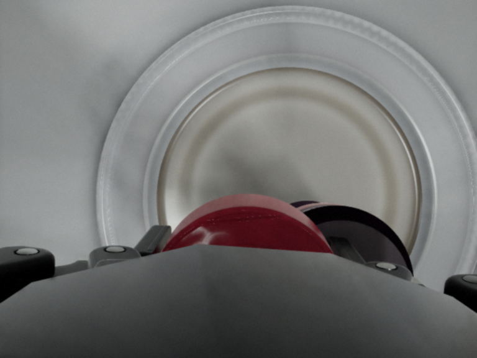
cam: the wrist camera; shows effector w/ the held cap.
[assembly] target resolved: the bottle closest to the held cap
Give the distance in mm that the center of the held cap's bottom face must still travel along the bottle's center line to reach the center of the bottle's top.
Hard to tell when looking along the axis: roughly 7 to 26 mm. A look from the side would help.

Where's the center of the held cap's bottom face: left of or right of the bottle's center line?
left

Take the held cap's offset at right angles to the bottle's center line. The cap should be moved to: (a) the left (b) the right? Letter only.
b

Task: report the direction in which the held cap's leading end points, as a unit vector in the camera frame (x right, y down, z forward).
[0.02, -0.11, 0.99]

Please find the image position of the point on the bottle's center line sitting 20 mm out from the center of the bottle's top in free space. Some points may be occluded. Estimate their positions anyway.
(353, 303)

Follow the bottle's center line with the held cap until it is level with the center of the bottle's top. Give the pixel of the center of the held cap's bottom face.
(247, 273)

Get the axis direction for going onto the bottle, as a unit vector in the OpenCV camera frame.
[0.03, 0.01, 1.00]

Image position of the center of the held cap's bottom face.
(246, 281)

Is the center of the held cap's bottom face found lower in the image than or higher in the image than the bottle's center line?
higher

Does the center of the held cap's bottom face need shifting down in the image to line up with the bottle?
yes

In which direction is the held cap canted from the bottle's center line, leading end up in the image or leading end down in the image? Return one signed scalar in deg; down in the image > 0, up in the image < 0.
-7.3

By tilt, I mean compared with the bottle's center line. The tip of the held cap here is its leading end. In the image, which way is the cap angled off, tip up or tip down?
Tip up

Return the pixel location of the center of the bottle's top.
(341, 289)

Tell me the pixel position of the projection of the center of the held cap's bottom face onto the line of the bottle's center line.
(350, 300)
